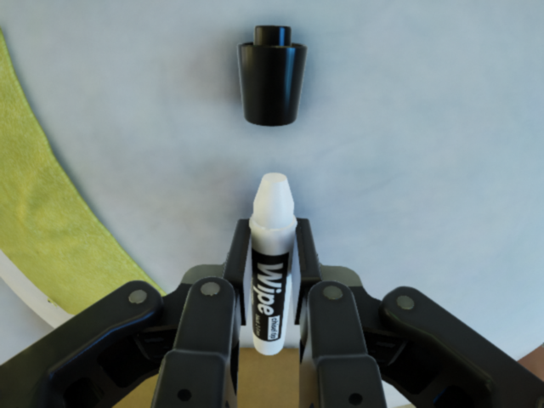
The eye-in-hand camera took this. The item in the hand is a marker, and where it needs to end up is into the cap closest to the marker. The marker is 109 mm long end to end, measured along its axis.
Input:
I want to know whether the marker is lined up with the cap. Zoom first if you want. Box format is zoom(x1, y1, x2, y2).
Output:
zoom(140, 60, 380, 300)
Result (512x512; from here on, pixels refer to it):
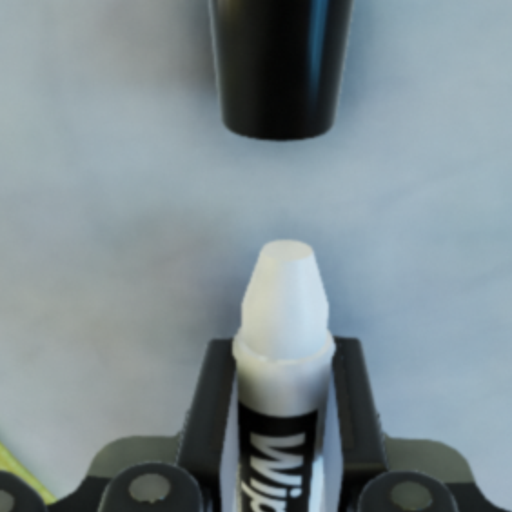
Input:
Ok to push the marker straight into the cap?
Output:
Not yet. Tilt the marker's tail end 10 degrees to the far side, pivoting on its leading end. Shift the marker 2.0 mm left and 3.1 mm to the far side. Then slide it straight in.
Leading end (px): [287, 249]
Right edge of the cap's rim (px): [329, 122]
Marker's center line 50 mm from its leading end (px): [279, 470]
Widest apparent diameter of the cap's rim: 102 px
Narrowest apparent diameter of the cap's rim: 35 px
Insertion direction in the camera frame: [0.03, -0.77, -0.64]
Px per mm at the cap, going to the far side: 2.3
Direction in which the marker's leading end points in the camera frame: [0.03, -0.87, -0.50]
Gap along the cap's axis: 20.5 mm
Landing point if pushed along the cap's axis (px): [292, 128]
